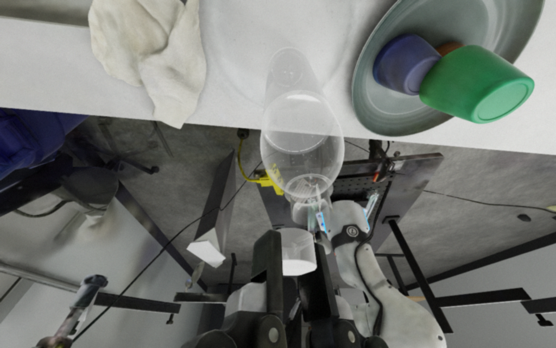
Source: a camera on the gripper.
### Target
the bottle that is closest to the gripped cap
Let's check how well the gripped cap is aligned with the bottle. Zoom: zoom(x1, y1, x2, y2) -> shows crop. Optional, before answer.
zoom(220, 150, 380, 310)
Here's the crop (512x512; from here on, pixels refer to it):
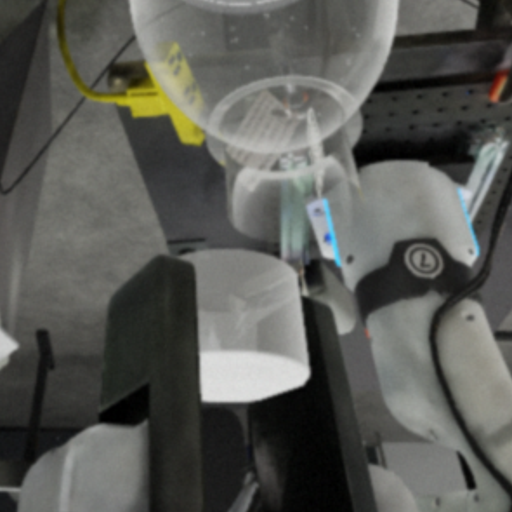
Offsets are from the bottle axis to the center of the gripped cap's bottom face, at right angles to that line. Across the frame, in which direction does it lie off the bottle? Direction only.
left
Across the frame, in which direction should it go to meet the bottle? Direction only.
right
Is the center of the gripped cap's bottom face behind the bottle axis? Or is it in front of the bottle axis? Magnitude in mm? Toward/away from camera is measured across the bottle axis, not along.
14.2 mm behind
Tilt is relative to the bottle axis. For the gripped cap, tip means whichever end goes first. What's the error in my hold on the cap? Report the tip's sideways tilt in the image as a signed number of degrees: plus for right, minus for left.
2°
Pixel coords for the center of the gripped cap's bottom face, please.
(224, 283)
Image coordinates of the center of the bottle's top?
(283, 137)
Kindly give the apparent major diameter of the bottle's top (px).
158
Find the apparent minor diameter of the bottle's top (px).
95
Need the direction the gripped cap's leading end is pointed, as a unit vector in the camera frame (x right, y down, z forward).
[0.02, -0.72, 0.70]
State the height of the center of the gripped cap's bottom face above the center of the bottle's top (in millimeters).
24.4
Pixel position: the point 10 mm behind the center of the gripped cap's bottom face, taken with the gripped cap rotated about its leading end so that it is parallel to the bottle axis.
(227, 335)
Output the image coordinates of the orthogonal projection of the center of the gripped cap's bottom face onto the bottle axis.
(301, 244)
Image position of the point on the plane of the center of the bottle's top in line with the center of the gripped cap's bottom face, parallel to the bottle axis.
(217, 180)
